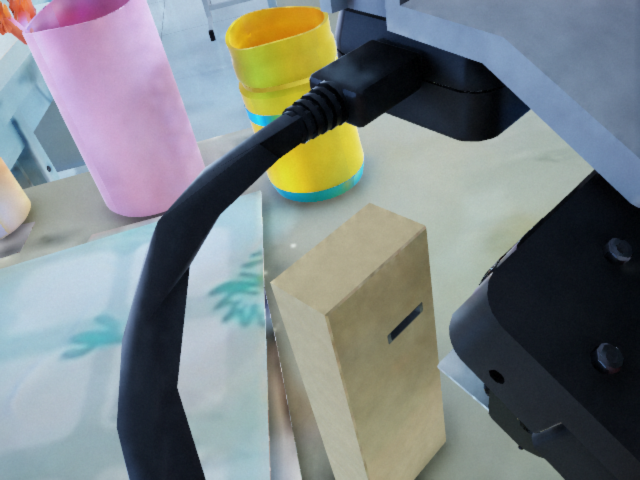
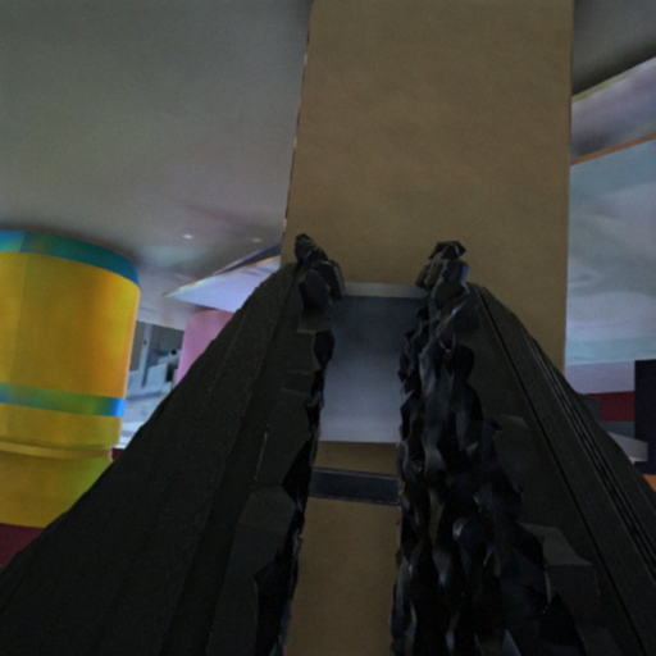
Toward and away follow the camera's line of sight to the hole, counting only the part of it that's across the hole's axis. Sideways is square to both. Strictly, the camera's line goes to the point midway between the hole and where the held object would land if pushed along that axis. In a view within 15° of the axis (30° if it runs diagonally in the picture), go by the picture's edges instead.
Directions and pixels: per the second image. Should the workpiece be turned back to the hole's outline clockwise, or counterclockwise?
clockwise
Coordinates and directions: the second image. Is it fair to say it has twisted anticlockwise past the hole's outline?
Yes
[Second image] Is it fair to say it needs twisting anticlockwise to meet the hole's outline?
No
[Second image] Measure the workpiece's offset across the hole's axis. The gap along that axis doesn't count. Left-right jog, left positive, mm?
-1.2 mm
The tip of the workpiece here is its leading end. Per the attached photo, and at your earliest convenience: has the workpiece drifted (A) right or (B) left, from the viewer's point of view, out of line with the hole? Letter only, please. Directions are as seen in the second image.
B
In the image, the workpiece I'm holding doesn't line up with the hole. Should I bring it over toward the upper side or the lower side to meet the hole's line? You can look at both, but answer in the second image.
lower
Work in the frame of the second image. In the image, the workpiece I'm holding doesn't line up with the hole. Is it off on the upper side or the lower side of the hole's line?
upper
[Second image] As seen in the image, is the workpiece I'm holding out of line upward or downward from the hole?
upward
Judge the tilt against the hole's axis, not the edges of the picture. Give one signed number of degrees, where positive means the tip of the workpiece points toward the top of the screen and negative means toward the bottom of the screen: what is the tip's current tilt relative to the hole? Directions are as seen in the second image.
-18.9
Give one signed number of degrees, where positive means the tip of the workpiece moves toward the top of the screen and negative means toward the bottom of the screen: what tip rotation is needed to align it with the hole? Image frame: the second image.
18.9
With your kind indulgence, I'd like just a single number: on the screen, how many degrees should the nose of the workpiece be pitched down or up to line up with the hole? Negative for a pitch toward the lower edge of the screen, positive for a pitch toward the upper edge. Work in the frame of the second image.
+18.9°
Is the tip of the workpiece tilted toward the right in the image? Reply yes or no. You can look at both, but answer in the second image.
no
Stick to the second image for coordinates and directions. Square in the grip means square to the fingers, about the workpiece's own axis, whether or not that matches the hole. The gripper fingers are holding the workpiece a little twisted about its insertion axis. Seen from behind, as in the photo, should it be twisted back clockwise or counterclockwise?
Clockwise
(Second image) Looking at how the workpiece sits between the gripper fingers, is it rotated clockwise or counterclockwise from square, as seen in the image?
Counterclockwise
